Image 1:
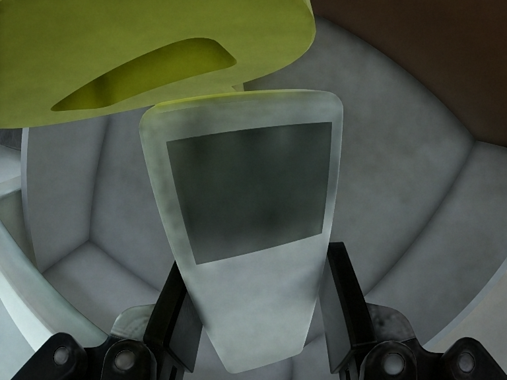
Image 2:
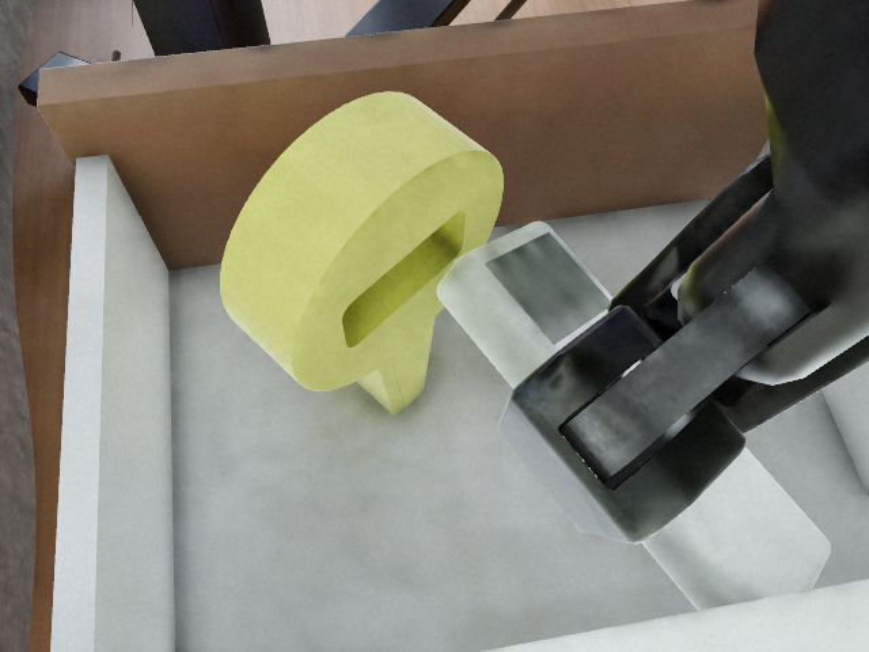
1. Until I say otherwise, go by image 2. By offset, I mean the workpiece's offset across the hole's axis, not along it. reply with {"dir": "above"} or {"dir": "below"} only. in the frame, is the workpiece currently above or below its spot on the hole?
{"dir": "above"}
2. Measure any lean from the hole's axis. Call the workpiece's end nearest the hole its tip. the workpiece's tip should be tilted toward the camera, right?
no
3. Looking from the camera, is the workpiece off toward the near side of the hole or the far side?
Far side
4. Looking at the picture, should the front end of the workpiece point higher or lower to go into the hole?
lower
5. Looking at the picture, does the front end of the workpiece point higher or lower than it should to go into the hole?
higher
